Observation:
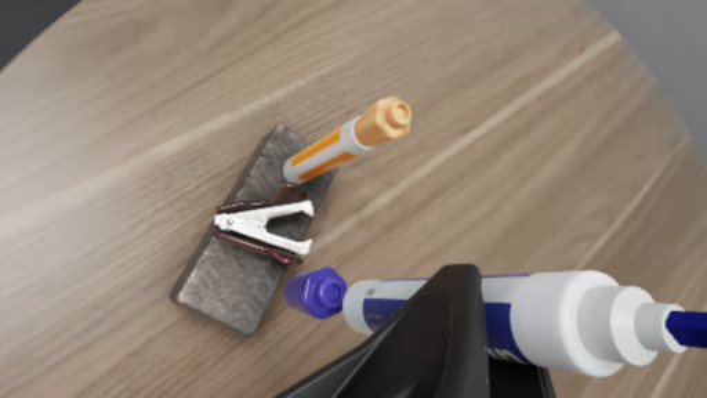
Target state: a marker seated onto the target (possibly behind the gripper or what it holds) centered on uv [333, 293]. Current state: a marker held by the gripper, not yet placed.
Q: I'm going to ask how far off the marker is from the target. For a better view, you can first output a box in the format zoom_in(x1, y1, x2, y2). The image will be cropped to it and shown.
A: zoom_in(290, 220, 440, 370)
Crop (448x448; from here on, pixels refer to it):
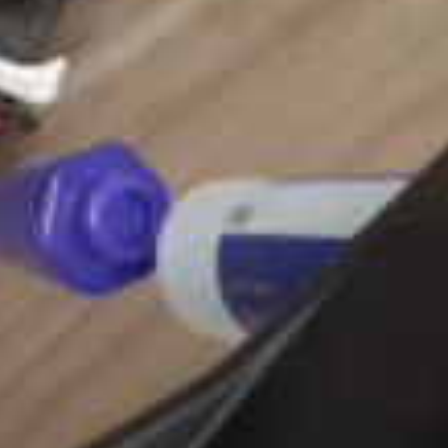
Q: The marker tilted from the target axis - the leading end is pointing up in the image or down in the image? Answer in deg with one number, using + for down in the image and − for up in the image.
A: +0.1
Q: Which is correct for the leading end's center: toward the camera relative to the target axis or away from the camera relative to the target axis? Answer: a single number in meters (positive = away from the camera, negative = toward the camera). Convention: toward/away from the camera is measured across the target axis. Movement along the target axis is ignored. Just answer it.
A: +0.0056
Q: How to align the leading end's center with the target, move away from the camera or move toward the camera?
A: Toward
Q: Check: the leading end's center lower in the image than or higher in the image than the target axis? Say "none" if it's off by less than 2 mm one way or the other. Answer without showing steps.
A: Lower
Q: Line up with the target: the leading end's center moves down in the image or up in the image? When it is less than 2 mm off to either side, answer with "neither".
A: Up
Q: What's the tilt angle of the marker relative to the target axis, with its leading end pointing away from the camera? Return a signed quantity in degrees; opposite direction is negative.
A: +5.2
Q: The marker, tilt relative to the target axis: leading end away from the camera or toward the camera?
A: Away
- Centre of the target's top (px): (129, 218)
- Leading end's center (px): (224, 257)
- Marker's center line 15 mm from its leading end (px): (286, 261)
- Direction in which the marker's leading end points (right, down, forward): [-0.41, 0.18, 0.89]
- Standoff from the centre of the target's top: 0.0138 m
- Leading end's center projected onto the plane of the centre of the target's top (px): (167, 253)
